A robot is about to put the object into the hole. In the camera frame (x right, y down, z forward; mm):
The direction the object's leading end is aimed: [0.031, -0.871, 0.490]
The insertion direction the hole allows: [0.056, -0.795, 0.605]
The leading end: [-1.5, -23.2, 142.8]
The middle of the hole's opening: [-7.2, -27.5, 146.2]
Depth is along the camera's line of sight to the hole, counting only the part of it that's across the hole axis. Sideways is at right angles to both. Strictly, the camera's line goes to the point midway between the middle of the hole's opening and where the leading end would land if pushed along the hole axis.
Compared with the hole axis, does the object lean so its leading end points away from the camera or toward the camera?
toward

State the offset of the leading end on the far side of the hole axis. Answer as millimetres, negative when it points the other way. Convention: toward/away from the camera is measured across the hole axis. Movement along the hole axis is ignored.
-0.7

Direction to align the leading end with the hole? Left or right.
left

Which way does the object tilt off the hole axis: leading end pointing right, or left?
left
